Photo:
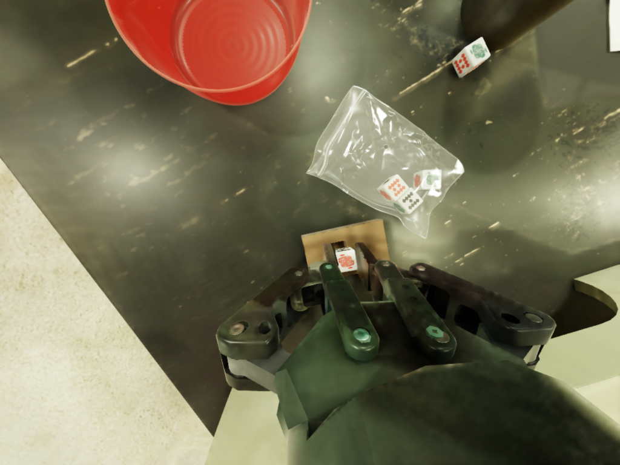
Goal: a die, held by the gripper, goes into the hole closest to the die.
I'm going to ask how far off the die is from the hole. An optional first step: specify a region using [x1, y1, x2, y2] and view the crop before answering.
[300, 220, 400, 320]
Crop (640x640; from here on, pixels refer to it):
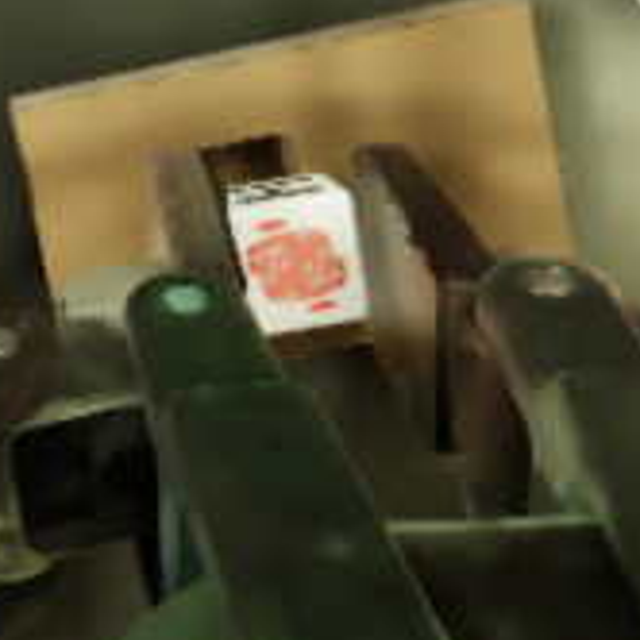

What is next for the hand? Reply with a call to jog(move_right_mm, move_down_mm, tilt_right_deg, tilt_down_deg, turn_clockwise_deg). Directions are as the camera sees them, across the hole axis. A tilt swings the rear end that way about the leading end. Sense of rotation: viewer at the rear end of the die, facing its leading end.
jog(-4.6, -4.0, 0, 1, -3)

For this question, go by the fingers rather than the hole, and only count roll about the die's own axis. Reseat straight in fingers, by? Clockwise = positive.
+8°
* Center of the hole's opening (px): (237, 208)
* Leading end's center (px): (273, 239)
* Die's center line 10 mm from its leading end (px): (288, 255)
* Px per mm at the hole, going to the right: 7.6
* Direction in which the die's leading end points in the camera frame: [-0.04, -0.08, 1.00]

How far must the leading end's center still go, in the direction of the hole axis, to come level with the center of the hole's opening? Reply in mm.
Can't tell exactly when looking along the axis: probably 0 to 4 mm. A side view would settle it.
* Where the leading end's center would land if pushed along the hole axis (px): (272, 238)
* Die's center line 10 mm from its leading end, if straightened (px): (289, 257)
